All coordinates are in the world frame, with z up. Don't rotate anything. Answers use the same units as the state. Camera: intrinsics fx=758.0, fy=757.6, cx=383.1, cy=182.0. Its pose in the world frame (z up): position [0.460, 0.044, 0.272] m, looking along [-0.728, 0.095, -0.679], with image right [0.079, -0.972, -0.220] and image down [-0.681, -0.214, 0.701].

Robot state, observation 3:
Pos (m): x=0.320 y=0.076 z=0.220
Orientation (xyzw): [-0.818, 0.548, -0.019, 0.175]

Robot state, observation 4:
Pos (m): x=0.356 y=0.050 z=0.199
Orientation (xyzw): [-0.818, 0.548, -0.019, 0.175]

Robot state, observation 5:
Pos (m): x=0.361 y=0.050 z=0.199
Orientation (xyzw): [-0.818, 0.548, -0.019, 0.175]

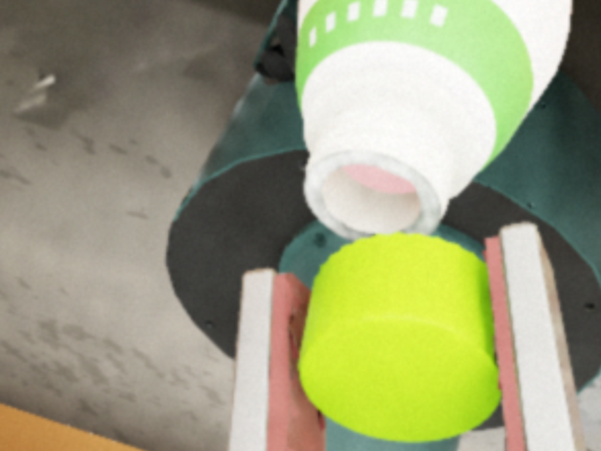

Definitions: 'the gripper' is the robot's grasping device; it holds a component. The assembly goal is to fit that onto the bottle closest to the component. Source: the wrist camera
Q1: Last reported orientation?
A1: [-0.818, 0.548, -0.019, 0.175]

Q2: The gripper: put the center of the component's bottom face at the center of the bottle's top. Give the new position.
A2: x=0.363 y=0.061 z=0.181
